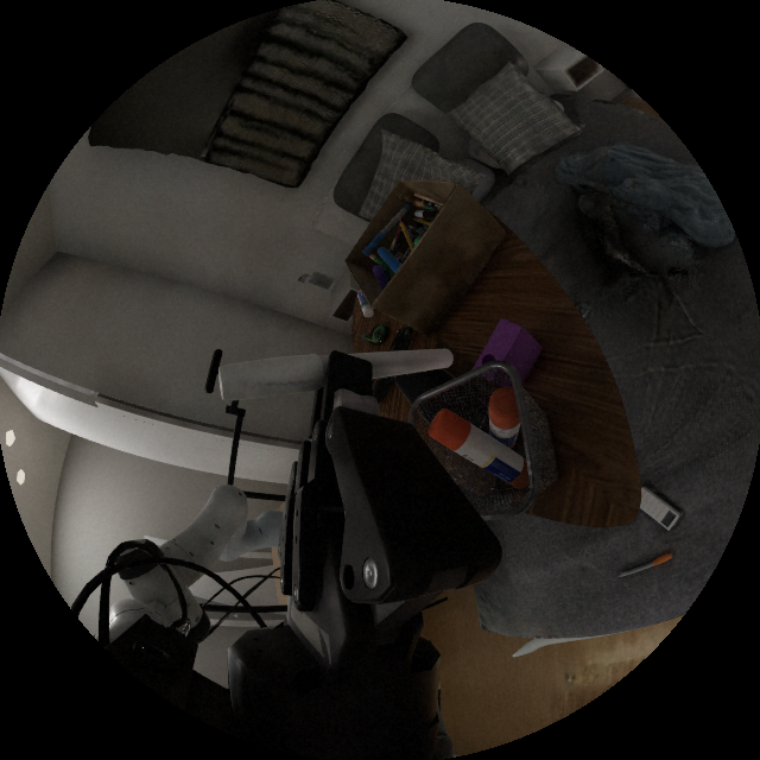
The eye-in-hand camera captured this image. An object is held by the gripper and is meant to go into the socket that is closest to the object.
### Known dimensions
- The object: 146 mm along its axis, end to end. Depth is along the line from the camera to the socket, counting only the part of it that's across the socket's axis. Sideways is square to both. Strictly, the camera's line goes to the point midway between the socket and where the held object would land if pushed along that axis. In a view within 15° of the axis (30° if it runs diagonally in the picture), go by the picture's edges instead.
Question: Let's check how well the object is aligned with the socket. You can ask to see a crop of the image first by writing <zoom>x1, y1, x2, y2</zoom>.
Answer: <zoom>380, 290, 540, 450</zoom>
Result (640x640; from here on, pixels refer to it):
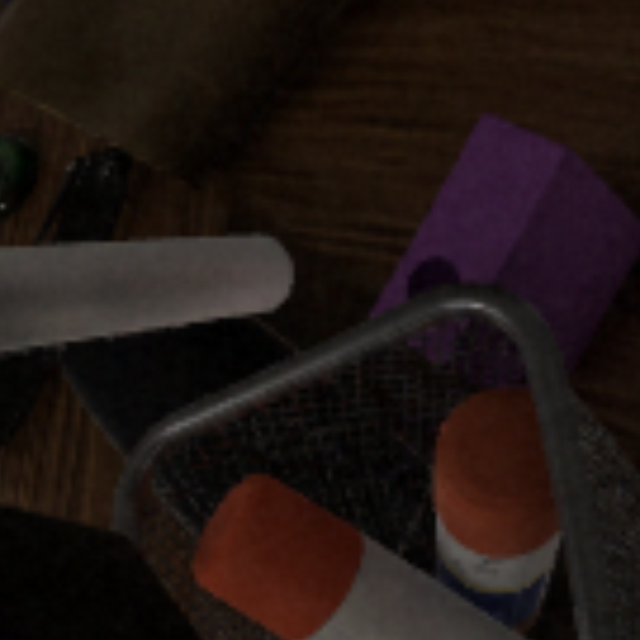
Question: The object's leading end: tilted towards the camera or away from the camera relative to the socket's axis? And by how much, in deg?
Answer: Away, 14°
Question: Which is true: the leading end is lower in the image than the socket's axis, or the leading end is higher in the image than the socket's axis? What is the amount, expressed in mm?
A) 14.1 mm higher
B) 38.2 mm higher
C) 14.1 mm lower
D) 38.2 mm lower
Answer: C
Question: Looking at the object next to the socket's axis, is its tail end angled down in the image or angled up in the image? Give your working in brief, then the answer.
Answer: Leading end at (265, 272)
50 mm back along its center line: (57, 293)
If it were straight, that would be at (51, 168)
The difference has a component of 104.5 px down in the image
At about 6.66 px/mm, that's 104.5 / 6.66 = 15.7 mm
Its tail end leans asin(15.7 / 50) = 18° that way, so its leading end points up in the image
Answer: Down
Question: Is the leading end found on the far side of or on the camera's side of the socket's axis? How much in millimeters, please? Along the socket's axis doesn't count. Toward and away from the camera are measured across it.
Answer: Camera's side, 15.0 mm
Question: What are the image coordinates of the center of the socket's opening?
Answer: (432, 287)
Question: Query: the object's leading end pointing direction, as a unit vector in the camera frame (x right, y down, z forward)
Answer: [0.78, -0.12, 0.61]
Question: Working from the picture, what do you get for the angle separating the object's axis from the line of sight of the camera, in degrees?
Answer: 38°
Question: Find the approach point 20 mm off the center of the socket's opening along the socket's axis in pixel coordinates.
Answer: (385, 258)
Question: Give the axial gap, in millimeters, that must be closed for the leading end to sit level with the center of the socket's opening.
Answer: 65.5 mm
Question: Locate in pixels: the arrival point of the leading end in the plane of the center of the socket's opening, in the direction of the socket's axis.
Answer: (448, 368)
